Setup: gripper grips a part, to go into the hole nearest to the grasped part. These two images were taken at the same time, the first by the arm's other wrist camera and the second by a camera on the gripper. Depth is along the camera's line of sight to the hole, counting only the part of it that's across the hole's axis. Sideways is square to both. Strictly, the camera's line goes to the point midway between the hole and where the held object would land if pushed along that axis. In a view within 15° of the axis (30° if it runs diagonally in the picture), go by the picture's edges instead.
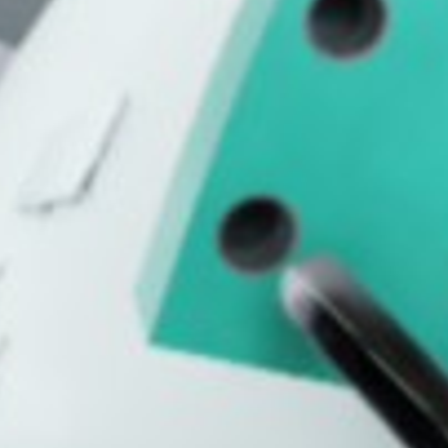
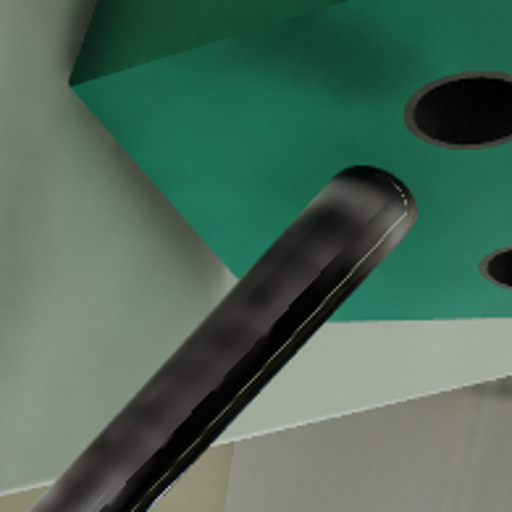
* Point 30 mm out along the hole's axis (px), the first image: [303, 301]
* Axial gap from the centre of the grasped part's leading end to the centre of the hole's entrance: 10.6 mm
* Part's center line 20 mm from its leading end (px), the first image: [376, 356]
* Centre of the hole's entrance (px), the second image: [471, 112]

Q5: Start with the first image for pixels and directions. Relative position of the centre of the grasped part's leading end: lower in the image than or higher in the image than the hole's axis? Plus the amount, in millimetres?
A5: 4.9 mm lower

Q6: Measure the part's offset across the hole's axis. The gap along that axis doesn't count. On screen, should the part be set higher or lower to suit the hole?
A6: higher

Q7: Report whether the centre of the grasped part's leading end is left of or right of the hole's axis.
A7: Right

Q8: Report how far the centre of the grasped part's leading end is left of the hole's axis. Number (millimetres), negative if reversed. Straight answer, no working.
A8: -4.2
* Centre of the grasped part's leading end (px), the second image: [382, 191]
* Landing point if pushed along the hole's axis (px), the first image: [288, 256]
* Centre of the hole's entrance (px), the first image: [257, 234]

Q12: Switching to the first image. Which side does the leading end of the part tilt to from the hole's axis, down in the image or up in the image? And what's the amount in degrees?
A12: 20 degrees up

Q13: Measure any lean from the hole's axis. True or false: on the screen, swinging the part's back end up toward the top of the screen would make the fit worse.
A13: False
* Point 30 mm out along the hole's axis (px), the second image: [398, 348]
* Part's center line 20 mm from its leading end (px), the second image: [264, 319]
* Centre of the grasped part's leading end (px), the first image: [304, 278]
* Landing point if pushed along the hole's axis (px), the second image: [407, 113]
